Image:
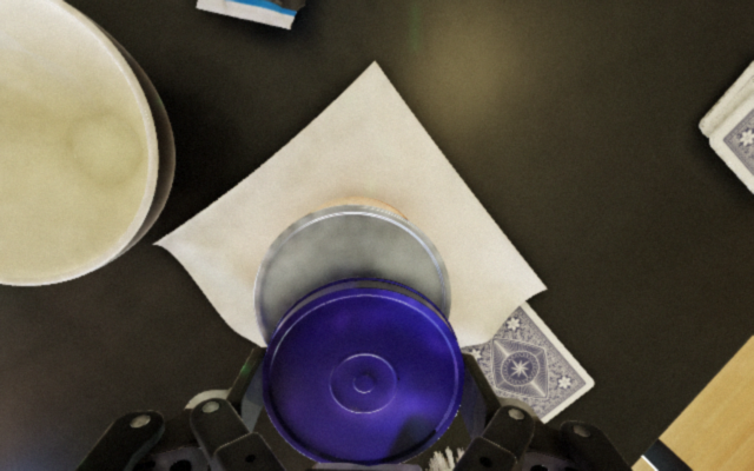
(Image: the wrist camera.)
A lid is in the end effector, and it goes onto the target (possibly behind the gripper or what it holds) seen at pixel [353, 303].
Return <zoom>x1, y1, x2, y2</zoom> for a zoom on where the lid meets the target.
<zoom>190, 41, 620, 471</zoom>
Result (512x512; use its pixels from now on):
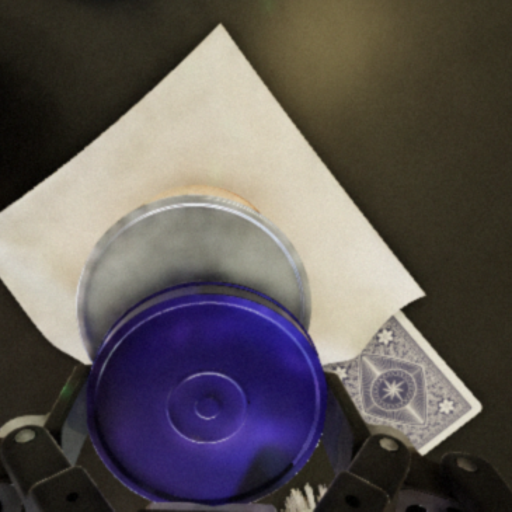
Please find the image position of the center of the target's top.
(195, 312)
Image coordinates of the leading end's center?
(207, 390)
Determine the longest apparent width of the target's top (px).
239
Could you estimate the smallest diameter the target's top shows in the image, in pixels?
223
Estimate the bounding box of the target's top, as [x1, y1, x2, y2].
[73, 194, 312, 419]
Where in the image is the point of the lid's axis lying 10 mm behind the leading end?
(207, 406)
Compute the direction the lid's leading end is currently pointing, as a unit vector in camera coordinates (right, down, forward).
[-0.04, -0.20, 0.98]
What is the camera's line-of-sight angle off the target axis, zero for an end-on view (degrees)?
22.3
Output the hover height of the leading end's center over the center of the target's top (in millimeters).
1.0
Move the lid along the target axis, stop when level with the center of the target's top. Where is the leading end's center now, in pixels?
(207, 388)
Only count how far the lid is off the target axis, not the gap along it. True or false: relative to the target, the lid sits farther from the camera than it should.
True
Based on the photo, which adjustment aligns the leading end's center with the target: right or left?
Left
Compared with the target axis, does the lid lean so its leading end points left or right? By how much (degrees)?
0.2 deg right
